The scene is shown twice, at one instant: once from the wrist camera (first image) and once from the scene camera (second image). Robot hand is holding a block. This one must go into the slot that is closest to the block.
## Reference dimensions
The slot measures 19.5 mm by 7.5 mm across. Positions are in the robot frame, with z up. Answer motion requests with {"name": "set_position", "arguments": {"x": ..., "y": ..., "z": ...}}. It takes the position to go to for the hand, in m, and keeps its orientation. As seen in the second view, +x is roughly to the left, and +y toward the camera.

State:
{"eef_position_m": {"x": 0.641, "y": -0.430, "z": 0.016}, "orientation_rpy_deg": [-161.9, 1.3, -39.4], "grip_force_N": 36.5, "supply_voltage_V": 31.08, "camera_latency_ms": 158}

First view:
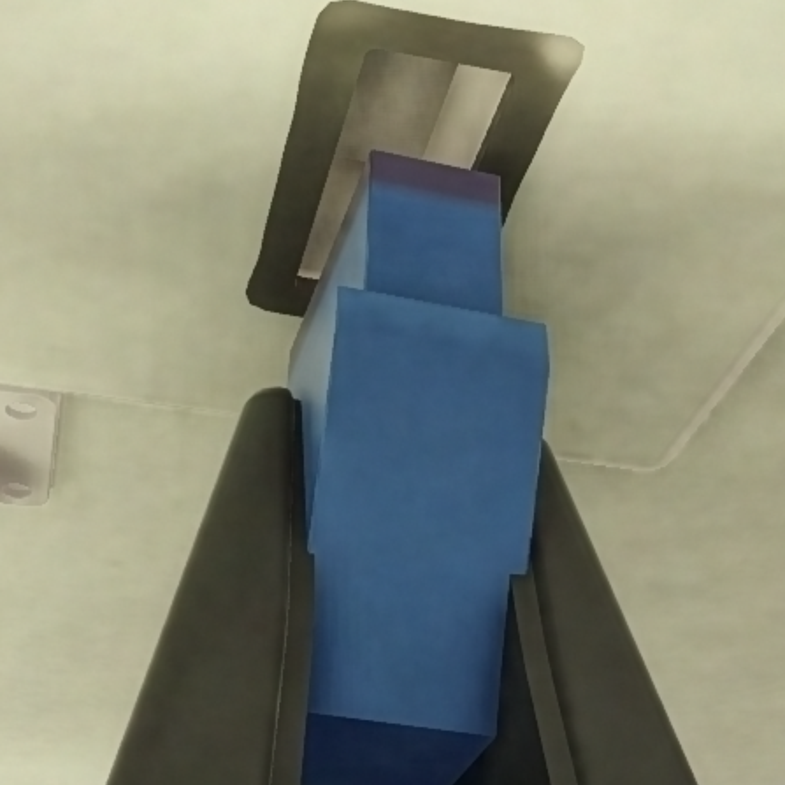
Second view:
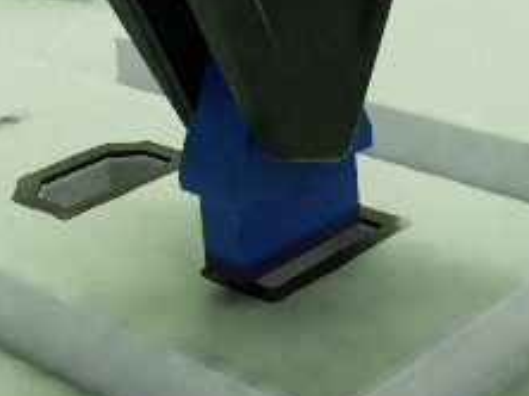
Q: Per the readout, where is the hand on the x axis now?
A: 0.641
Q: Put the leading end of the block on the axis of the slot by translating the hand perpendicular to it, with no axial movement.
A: {"name": "set_position", "arguments": {"x": 0.639, "y": -0.434, "z": 0.016}}
